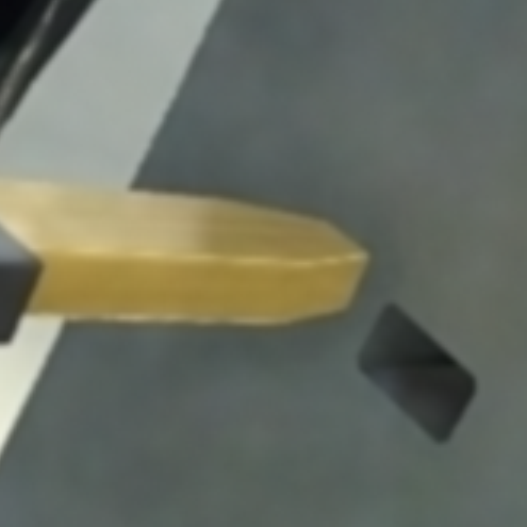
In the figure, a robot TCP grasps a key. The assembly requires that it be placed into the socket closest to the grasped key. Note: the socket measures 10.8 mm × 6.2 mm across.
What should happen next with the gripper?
Twist the key 4.5 degrees clockwise, as seen from its tail end. Shift the key 7.9 mm toward the bottom of the picture and 2.3 mm to the near side. Then push it straight in.

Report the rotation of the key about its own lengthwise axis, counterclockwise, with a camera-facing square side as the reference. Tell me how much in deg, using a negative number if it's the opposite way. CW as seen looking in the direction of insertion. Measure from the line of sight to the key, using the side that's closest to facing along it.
-27.7

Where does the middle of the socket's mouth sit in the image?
[415, 372]

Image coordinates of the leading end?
[336, 266]

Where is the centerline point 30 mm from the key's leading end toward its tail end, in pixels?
[19, 247]

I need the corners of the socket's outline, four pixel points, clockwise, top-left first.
[388, 297], [481, 382], [443, 449], [352, 363]

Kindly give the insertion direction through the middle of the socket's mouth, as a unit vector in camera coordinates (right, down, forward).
[0.56, -0.02, 0.83]

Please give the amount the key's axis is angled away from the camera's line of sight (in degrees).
40.1 degrees

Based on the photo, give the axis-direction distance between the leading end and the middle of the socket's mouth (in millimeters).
6.3 mm

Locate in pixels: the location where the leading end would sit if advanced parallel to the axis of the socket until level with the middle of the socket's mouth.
[391, 268]
